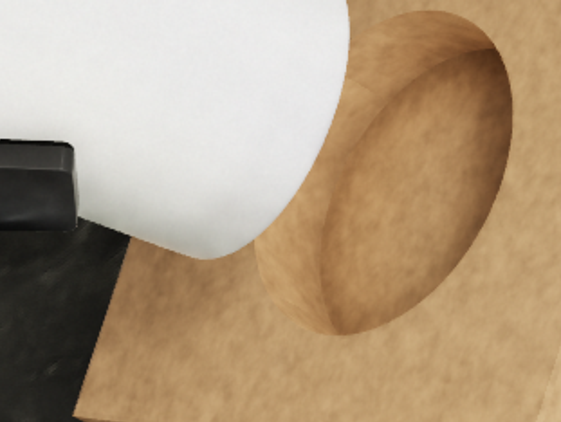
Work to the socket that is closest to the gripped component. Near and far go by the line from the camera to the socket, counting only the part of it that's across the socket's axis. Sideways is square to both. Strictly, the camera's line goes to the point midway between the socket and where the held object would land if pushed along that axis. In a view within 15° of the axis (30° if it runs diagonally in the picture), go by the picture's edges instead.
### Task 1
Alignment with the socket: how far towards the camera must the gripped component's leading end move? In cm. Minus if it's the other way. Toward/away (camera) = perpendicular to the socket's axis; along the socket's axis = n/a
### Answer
-0.1
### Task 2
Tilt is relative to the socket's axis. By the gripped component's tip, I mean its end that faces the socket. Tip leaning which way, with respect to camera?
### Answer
Toward the camera.
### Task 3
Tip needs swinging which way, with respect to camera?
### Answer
Away from the camera.
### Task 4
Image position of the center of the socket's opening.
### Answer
(380, 172)
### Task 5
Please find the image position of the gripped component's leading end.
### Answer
(260, 111)
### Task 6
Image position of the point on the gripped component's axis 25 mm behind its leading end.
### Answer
(156, 65)
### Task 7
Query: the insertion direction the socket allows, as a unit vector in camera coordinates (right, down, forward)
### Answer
[0.66, 0.28, 0.69]
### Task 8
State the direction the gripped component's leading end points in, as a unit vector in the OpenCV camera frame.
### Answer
[0.80, 0.28, 0.52]
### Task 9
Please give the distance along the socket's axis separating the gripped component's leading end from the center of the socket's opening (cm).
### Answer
3.6
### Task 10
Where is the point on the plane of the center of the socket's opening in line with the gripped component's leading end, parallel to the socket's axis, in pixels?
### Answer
(379, 177)
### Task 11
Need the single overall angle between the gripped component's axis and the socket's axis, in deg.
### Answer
13
